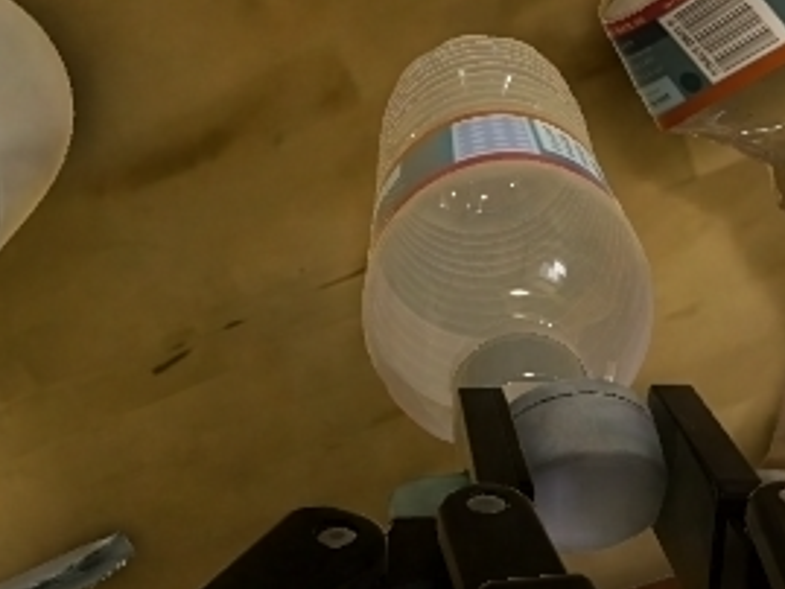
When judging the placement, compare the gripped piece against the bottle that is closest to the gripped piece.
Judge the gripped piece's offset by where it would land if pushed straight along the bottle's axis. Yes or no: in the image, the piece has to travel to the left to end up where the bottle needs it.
Yes

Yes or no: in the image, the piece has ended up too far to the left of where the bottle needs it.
No

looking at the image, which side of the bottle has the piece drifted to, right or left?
right

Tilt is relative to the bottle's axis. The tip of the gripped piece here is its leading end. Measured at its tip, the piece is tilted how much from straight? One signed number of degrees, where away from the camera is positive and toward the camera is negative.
-15°

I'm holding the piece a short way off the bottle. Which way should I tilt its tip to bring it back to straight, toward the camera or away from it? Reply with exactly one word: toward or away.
away

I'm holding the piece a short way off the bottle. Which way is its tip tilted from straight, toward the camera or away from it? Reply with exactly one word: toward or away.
toward

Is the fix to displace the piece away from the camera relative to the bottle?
Yes

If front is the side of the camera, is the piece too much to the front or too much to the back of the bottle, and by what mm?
Too much to the front, 8 mm.

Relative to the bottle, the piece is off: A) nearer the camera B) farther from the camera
A
